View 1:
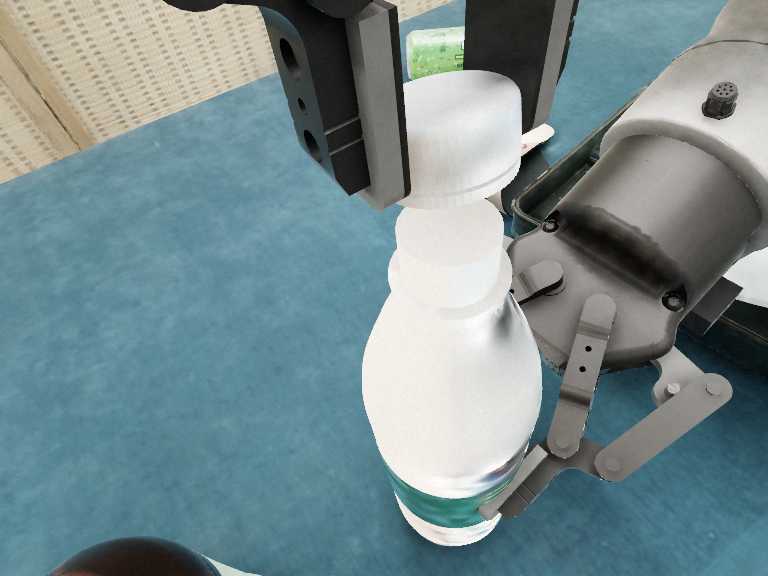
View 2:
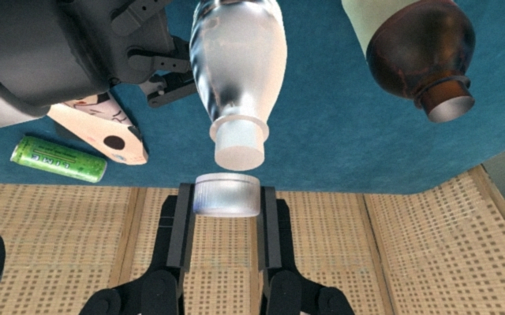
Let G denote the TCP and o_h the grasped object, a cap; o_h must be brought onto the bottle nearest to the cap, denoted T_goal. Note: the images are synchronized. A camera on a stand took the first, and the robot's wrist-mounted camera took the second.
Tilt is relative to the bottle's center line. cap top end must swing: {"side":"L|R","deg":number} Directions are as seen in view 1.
{"side":"R","deg":7}
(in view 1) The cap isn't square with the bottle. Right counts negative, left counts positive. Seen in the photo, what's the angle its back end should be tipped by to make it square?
-7°
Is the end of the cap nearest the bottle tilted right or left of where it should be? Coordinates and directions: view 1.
right
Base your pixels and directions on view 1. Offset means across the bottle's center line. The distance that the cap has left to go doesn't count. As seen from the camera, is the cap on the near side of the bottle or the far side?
far
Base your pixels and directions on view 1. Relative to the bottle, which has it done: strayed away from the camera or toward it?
away
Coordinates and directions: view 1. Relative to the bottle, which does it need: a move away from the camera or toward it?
toward
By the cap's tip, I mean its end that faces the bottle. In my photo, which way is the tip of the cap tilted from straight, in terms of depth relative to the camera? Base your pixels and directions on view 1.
Toward the camera
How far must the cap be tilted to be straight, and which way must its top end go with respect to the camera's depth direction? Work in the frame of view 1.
11 degrees, top end toward the camera
